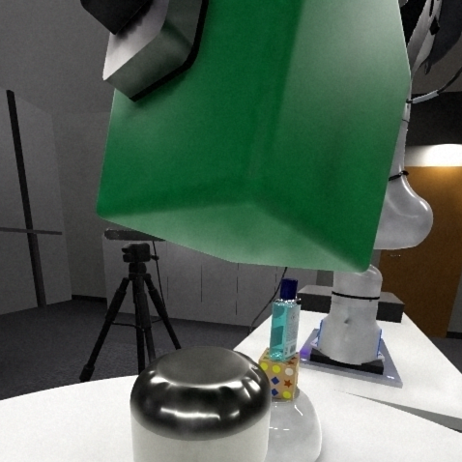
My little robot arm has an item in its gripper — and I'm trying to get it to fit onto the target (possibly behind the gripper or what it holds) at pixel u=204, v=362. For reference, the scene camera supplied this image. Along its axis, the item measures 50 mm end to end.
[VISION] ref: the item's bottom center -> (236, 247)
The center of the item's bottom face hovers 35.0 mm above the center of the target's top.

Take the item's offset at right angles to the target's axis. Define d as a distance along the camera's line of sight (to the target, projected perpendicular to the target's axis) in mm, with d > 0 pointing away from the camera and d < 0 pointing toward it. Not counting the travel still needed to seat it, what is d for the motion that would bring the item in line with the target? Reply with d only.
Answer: 8.2
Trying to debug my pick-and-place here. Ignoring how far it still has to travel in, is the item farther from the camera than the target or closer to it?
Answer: Closer
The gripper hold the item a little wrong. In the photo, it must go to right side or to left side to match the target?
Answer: Left side
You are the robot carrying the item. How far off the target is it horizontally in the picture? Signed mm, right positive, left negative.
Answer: +8.0 mm
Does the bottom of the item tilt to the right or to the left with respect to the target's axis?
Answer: Left
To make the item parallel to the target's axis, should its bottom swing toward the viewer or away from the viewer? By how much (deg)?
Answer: 9.4° away
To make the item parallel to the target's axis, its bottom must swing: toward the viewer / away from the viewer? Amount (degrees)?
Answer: 9.4° away
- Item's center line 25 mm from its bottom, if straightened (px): (241, 133)
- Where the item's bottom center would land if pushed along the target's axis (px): (231, 375)
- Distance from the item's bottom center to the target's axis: 1.15 cm
